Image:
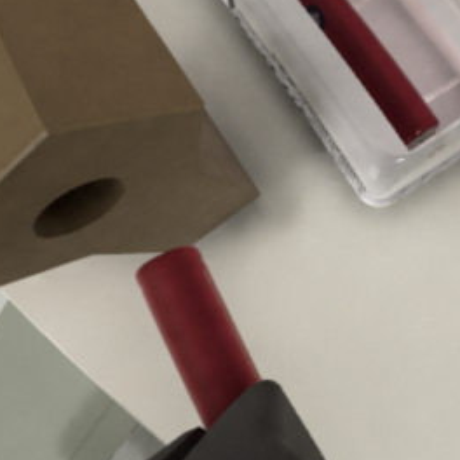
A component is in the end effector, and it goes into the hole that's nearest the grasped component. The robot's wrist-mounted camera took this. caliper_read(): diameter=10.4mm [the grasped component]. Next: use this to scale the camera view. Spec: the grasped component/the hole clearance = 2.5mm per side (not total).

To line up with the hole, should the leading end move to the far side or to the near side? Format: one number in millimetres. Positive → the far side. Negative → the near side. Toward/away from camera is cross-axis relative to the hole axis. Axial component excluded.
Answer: -1.5
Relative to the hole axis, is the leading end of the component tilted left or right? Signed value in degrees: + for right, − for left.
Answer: +5.8
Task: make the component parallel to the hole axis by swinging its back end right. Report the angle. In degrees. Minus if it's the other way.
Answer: +5.8
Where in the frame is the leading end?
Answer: [164, 258]
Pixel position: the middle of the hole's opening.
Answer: [79, 209]
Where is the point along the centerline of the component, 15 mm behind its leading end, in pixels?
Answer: [209, 353]
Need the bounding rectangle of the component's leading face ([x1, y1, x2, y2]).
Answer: [132, 241, 196, 274]
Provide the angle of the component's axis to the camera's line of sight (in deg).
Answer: 76.5
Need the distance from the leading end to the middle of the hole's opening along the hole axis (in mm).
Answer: 12.5
